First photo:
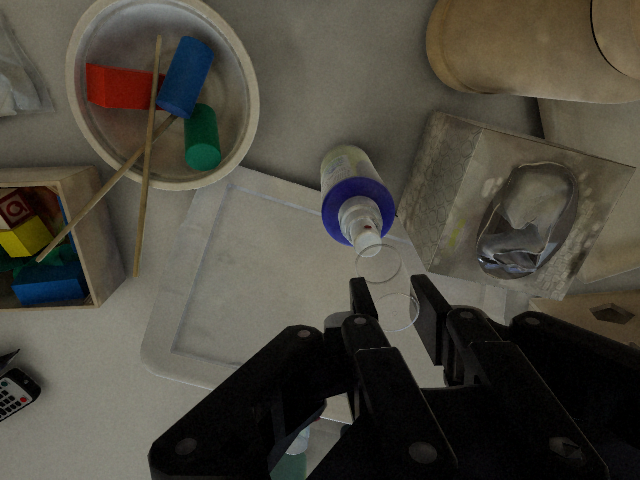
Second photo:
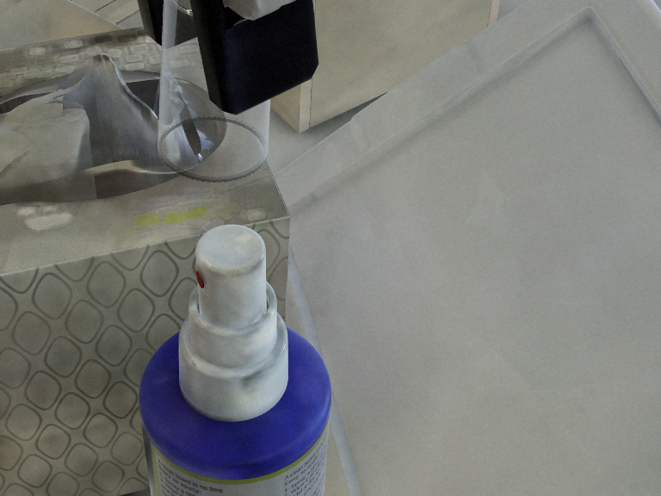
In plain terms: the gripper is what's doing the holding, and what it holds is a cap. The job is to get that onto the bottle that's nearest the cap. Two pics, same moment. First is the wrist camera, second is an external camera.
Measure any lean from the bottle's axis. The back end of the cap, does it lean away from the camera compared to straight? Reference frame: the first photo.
Yes
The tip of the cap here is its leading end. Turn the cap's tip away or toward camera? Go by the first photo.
away
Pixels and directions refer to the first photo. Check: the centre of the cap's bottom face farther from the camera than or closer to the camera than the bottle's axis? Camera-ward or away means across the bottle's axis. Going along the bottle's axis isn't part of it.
closer
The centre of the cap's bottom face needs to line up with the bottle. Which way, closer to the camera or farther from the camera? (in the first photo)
farther
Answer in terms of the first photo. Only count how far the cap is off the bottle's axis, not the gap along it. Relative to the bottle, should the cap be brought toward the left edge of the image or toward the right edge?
It should be brought toward the left edge.
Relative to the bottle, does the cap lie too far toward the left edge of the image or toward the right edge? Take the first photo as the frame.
It lies too far toward the right edge.
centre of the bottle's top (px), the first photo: (367, 244)
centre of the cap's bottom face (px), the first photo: (378, 264)
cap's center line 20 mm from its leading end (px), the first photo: (386, 288)
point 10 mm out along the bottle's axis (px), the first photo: (370, 252)
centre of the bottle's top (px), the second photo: (230, 246)
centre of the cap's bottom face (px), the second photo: (213, 149)
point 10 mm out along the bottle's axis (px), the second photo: (229, 215)
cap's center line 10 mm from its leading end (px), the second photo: (214, 109)
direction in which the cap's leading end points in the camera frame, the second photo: [-0.10, 0.75, 0.65]
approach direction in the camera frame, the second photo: [-0.04, 0.70, 0.72]
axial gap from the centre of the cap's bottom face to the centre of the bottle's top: 30 mm
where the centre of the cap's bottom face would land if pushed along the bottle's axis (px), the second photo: (217, 246)
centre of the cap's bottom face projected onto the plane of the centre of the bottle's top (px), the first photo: (370, 240)
